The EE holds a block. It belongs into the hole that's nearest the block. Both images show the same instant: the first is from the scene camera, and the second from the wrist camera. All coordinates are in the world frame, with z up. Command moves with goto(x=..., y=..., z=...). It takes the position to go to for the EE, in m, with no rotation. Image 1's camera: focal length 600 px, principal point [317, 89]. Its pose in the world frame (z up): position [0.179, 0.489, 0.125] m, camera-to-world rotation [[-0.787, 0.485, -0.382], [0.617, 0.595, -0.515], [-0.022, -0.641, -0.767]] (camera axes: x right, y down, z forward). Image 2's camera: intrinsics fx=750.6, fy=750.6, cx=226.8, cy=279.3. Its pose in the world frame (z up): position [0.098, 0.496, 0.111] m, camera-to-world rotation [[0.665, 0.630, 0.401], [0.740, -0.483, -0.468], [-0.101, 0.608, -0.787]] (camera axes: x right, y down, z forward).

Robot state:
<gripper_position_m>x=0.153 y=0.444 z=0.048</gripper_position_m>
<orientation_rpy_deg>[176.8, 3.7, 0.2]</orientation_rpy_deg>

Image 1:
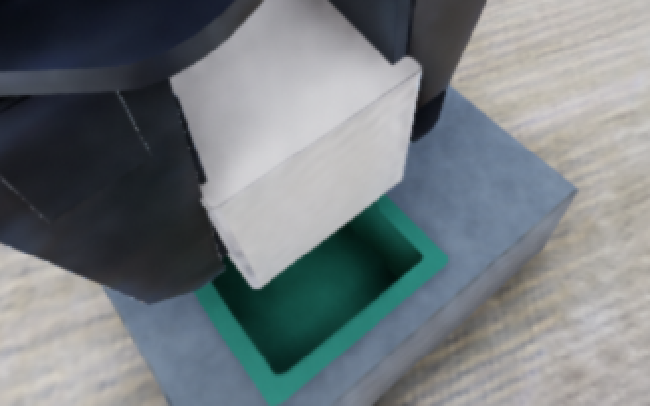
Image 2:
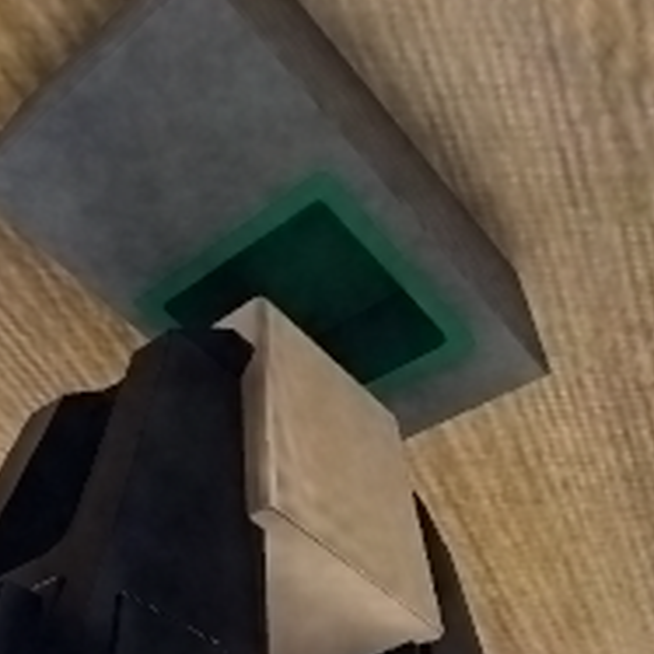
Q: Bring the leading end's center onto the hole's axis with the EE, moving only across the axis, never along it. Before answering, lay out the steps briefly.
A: Now at x=0.153 y=0.444 z=0.048
Move by x=0.002 y=0.008 z=0.000
x: 0.153 + 0.002 = 0.155
y: 0.444 + 0.008 = 0.452
z: 0.048 + 0.000 = 0.048
Final answer: goto(x=0.155, y=0.452, z=0.048)

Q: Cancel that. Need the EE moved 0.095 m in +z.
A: goto(x=0.153, y=0.444, z=0.143)
